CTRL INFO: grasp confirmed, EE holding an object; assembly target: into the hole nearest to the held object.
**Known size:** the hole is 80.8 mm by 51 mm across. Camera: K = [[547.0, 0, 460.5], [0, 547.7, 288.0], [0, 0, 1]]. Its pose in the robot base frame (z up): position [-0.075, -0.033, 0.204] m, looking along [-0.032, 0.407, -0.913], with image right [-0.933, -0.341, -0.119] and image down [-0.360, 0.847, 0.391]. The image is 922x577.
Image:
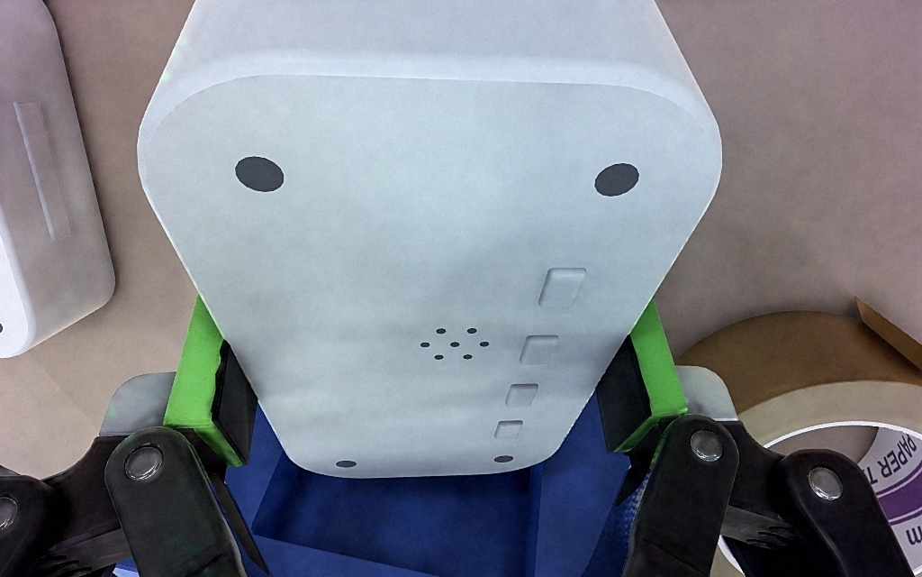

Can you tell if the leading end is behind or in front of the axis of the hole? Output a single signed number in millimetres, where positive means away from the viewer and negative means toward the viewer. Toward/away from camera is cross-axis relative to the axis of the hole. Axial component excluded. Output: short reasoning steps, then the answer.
Leading end at [423, 407], hole at [410, 476]
Gap along the axis ≈ 5.1 mm
Pushed straight in, it lands at [423, 415]
Its miss has a component of 61.9 px away from the viewer
Scale that way ≈ 2.94 px/mm
Offset = 61.9 / 2.94 = 21.1 mm
=> 21.1

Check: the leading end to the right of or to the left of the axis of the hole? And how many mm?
2.6 mm right

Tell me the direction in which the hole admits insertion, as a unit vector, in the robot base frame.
[-0.17, 0.90, -0.41]

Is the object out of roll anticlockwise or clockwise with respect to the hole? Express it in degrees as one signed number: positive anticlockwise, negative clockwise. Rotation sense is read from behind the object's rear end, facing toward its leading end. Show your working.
Across its leading end, its midline runs from [348, 409] to [497, 406]
Matched to the hole, that would run from [351, 393] to [497, 422]
So it's rolled about 14° anticlockwise
=> 14

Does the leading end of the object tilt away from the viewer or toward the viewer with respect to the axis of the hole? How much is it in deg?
6° away

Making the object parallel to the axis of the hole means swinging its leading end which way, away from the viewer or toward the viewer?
toward

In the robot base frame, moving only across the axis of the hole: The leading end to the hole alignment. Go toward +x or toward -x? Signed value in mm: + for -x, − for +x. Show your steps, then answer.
Move to the right ≈ -2.6 mm, along [-0.96, -0.25, -0.14]
Move away from the viewer ≈ -21.0 mm, along [0.23, -0.37, -0.90]
x: -2.6 × -0.96 + -21.0 × 0.23 = -2.3 mm
=> 2.3

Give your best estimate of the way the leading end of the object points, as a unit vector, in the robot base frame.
[-0.17, 0.85, -0.50]
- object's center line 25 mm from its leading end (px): [425, 372]
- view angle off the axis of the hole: 23°
